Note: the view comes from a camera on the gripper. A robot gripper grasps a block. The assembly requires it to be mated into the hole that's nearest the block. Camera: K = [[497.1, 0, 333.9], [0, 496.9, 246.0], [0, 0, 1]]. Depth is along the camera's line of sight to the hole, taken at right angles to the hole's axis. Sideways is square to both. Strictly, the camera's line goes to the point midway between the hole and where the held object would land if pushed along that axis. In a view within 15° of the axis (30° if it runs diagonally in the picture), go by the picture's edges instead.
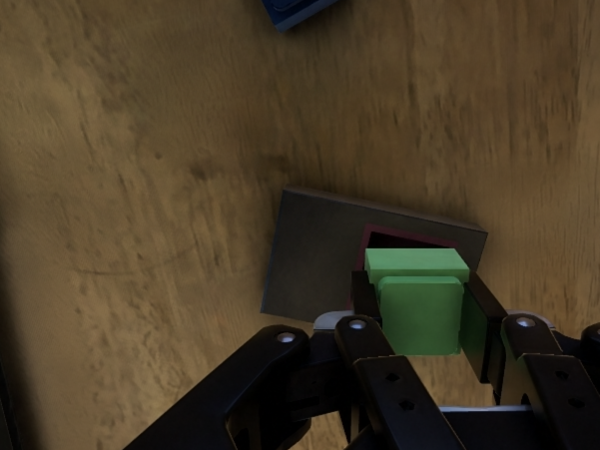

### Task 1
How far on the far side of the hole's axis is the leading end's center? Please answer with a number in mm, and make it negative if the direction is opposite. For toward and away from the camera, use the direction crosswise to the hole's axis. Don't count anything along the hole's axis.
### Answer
-3

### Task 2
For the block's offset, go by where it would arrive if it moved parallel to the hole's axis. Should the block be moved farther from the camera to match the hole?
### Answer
Yes

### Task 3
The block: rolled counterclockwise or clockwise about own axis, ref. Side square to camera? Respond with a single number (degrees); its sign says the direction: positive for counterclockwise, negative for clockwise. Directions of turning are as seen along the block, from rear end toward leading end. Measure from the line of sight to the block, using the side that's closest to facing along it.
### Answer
-23

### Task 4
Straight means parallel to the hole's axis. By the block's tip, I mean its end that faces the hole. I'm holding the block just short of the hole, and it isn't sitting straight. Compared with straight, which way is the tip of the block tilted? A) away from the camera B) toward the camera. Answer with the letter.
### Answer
B

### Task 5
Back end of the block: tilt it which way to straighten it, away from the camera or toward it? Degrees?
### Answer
Toward the camera, 4°

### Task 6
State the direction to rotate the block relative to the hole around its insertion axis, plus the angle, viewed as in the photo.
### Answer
clockwise, 11°

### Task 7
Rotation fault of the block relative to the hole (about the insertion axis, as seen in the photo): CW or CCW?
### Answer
CCW

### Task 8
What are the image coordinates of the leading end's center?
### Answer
(407, 288)

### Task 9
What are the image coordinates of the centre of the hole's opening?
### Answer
(400, 276)

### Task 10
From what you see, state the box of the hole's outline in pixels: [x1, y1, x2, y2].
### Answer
[353, 231, 449, 319]

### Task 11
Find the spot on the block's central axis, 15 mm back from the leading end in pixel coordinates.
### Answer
(414, 307)

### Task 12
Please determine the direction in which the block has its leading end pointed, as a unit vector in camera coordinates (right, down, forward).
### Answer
[-0.03, -0.33, 0.94]

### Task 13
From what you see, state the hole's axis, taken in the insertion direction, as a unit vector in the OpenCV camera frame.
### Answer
[0.00, -0.27, 0.96]

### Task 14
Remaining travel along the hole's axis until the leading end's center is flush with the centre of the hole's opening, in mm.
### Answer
23 mm

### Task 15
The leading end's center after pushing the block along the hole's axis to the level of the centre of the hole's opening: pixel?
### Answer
(399, 269)
